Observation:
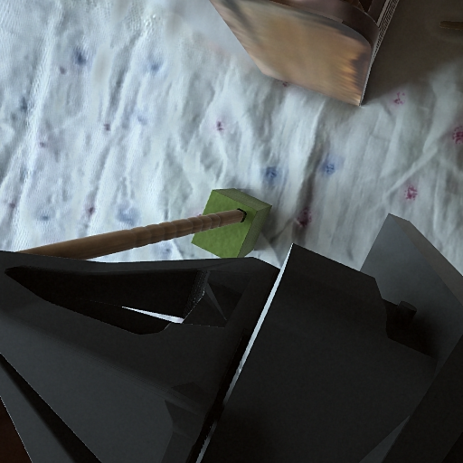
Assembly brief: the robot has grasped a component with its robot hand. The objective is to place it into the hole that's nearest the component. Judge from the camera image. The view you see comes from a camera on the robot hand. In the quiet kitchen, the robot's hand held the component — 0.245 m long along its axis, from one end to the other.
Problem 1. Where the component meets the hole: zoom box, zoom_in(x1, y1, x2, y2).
zoom_in(170, 180, 270, 280)
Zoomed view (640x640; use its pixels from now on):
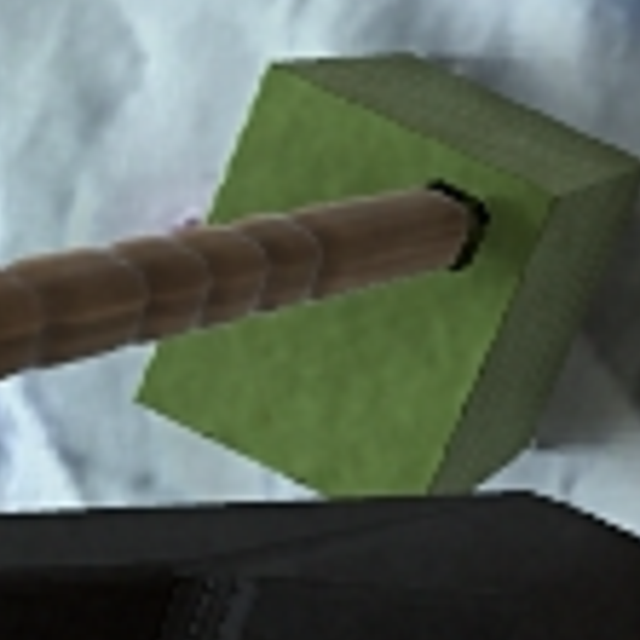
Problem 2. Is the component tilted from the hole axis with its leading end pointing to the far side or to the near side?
near side
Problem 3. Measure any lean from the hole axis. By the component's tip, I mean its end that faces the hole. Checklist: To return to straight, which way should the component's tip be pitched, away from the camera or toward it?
The tip should be pitched 11° away from the camera.
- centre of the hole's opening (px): [445, 226]
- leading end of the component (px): [434, 227]
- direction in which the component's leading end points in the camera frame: [0.46, -0.13, 0.88]
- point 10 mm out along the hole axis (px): [417, 234]
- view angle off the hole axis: 15°
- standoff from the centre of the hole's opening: 0.0034 m
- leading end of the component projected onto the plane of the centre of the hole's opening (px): [444, 224]
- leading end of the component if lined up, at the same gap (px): [436, 228]
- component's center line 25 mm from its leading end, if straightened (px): [360, 251]
